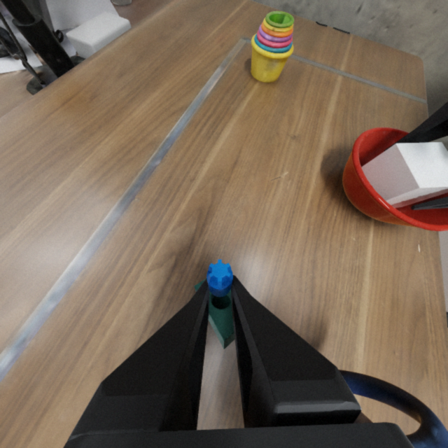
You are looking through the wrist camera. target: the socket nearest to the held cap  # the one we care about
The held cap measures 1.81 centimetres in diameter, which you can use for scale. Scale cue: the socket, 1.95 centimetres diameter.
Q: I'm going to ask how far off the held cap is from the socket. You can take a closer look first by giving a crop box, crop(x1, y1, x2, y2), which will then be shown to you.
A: crop(170, 240, 270, 340)
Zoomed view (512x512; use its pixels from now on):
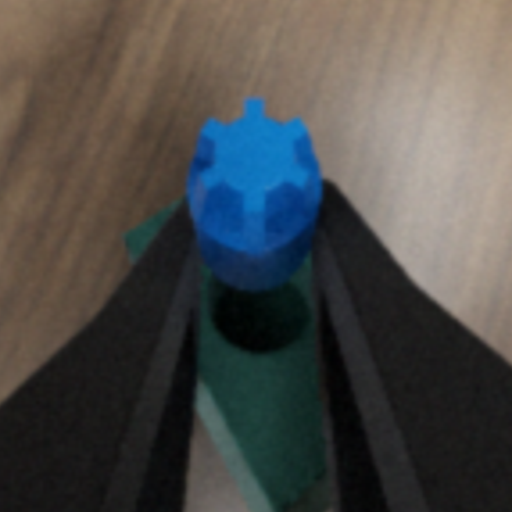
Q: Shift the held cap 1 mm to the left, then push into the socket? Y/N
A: No. That move goes the wrong way. Tilt the held cap's back end 7° away from the viewer, pivoting on its leading end. Move the held cap 1 mm to the right. Then push it straight in.
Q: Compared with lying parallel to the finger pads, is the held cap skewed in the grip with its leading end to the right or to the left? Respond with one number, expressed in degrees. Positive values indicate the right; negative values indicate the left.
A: 0
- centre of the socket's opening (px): (261, 292)
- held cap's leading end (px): (255, 229)
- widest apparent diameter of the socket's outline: 115 px
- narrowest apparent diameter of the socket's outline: 108 px
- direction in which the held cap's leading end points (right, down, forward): [-0.02, 0.67, 0.74]
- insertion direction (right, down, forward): [0.00, 0.76, 0.65]
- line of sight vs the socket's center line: 21°
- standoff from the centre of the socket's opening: 25 mm
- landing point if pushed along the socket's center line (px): (257, 295)
